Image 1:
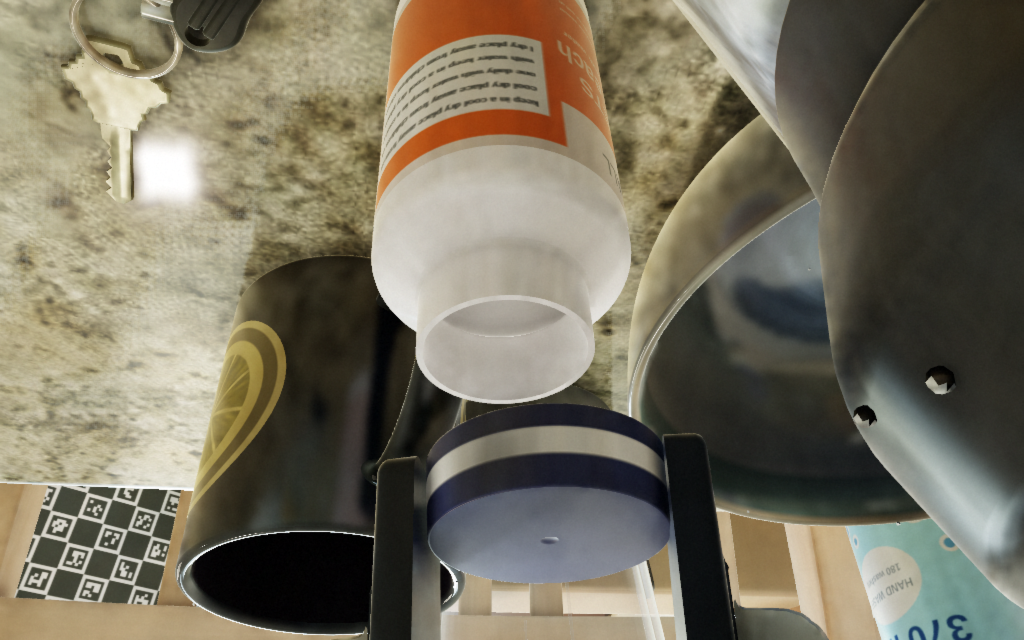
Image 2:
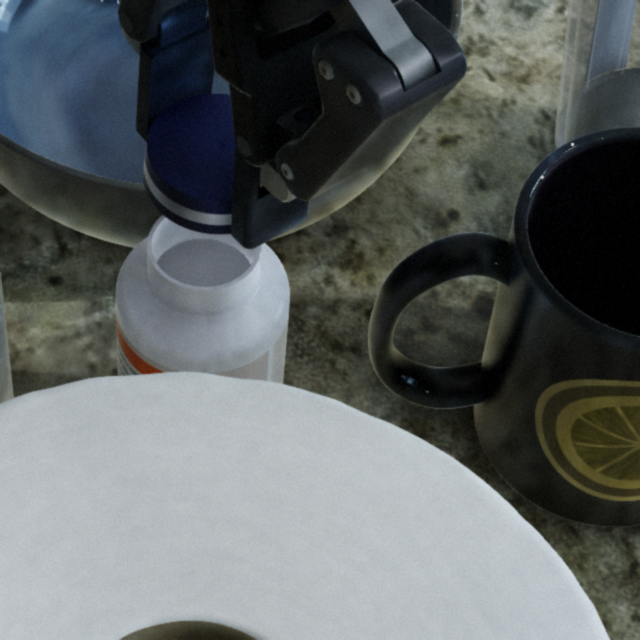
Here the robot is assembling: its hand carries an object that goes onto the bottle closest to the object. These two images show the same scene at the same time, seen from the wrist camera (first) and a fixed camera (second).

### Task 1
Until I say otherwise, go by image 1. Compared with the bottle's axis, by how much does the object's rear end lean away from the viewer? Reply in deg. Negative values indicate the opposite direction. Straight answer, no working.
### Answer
1

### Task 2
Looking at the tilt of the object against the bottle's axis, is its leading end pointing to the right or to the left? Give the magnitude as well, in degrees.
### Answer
right, 1 degree

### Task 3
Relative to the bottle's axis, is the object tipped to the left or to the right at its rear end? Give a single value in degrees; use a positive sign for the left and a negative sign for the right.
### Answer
1

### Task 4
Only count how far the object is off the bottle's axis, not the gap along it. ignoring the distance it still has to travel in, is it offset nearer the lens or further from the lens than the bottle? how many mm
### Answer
further from the lens, 7 mm
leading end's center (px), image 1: (545, 464)
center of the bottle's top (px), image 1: (505, 354)
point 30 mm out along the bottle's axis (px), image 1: (512, 510)
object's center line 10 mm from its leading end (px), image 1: (548, 520)
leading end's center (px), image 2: (216, 178)
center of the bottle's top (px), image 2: (204, 245)
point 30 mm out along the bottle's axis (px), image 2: (206, 174)
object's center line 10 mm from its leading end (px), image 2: (218, 154)
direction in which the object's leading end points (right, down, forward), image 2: [-0.09, 0.59, 0.80]
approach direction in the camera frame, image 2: [-0.06, 0.59, 0.80]
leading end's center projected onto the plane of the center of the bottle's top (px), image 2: (215, 221)
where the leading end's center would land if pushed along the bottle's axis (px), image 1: (538, 375)

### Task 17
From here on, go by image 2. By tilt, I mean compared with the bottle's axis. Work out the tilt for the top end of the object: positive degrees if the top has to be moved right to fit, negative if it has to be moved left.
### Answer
-2°

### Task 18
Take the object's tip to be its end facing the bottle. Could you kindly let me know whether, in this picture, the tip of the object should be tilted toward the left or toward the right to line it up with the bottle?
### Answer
The tip should be tilted toward the right.
